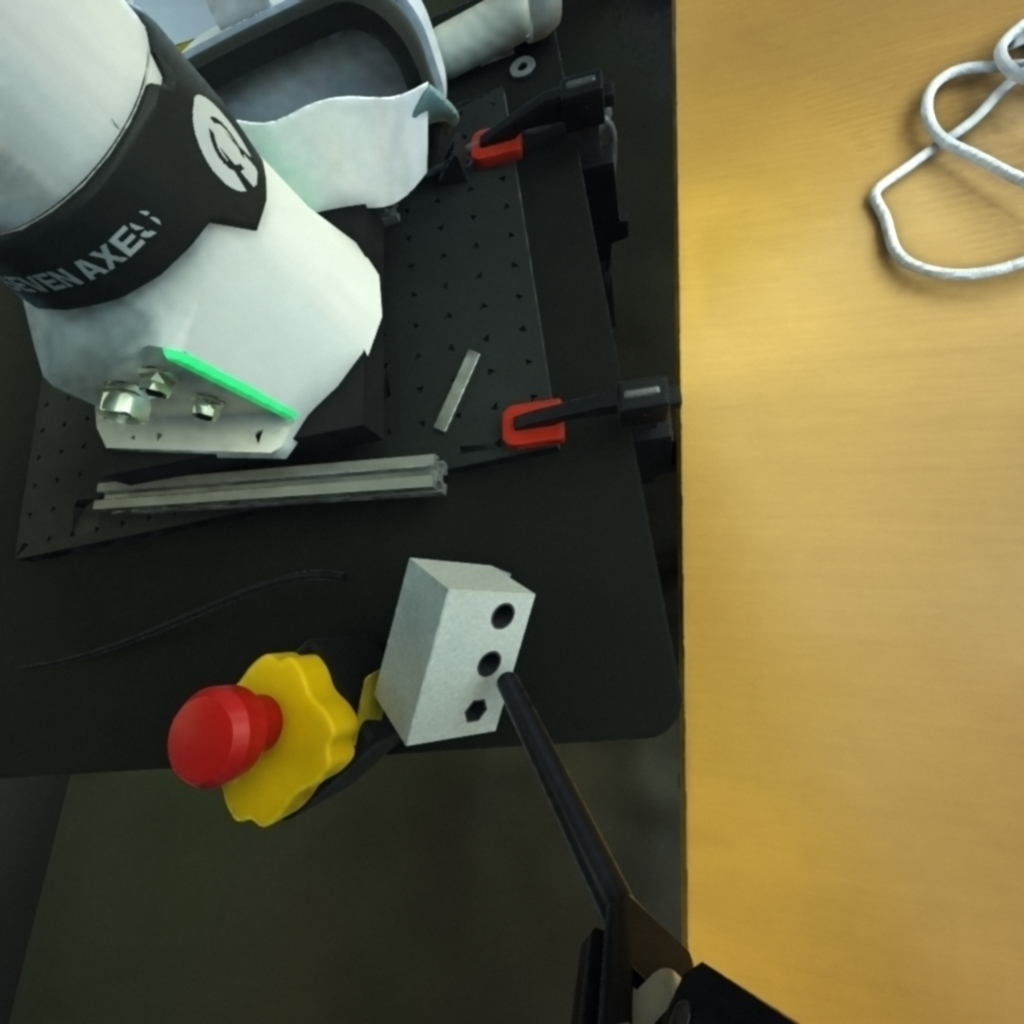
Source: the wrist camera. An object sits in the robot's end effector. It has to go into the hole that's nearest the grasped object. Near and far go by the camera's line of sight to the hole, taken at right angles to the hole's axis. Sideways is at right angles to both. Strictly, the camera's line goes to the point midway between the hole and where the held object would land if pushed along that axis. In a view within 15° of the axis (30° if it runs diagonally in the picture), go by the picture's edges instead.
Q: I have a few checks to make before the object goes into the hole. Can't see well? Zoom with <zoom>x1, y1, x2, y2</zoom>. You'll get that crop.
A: <zoom>450, 610, 570, 730</zoom>
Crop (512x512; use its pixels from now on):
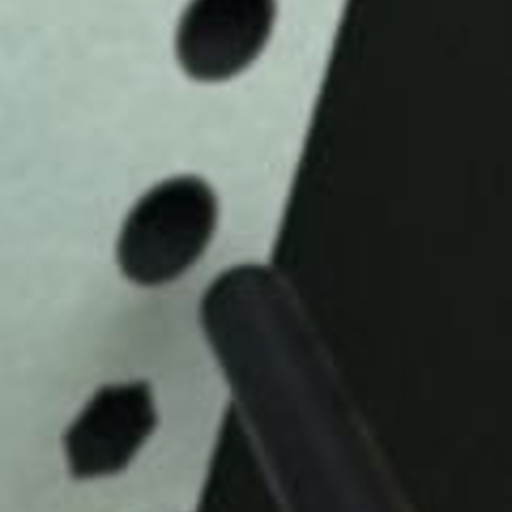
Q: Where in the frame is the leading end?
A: x=237, y=289
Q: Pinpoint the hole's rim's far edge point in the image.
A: x=193, y=254
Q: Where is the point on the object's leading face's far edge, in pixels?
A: x=260, y=313
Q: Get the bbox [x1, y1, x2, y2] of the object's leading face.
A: [195, 253, 279, 326]
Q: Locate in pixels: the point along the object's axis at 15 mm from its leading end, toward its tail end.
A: x=288, y=393
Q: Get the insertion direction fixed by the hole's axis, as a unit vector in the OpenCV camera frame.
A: [-0.57, -0.25, 0.78]
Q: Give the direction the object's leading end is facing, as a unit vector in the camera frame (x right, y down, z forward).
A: [-0.34, -0.36, 0.87]
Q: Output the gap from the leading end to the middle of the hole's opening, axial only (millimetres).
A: 11
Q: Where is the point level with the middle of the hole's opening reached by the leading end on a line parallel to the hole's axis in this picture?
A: x=181, y=237
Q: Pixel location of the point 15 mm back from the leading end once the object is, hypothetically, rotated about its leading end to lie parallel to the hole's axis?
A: x=324, y=371
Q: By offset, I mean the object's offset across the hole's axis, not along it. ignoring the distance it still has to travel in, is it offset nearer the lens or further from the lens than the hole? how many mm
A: further from the lens, 2 mm
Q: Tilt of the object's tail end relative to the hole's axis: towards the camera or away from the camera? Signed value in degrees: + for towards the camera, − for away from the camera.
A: 5
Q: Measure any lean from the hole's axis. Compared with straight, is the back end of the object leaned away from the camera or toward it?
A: Toward the camera
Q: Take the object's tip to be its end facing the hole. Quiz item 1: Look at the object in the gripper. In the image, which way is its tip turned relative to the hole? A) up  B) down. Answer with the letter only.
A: A
